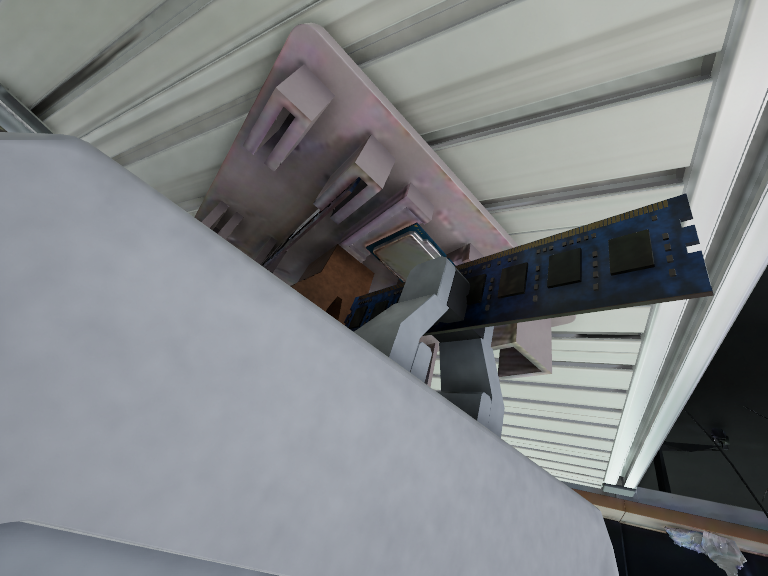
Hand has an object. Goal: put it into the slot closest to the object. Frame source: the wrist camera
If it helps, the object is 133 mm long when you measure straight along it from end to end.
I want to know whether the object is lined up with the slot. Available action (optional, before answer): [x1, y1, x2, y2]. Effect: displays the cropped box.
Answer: [210, 100, 540, 430]
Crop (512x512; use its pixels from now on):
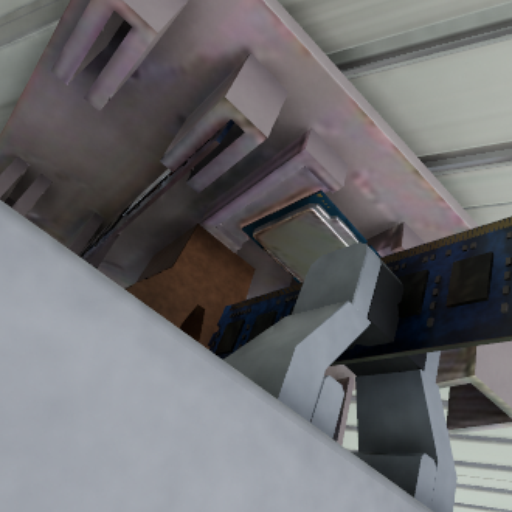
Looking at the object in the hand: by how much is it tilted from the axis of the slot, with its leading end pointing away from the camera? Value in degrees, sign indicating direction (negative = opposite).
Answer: +2
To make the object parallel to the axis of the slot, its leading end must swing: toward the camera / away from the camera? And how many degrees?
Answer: 2 degrees toward
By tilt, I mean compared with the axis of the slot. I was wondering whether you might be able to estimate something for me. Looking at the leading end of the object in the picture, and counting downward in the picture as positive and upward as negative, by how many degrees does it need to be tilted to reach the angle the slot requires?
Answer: +5°
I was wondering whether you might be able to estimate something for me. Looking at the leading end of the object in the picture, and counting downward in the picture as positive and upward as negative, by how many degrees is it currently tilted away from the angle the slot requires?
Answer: -5°
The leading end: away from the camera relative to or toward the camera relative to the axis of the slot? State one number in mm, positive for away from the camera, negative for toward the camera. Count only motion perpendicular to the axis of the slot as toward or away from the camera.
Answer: -3.8
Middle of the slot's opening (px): (184, 345)
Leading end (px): (210, 344)
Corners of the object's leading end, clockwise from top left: (225, 306), (227, 309), (193, 384), (190, 382)
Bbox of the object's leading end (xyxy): [190, 306, 227, 384]
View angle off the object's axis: 36 degrees
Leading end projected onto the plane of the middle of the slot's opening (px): (179, 356)
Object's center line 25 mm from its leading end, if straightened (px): (258, 324)
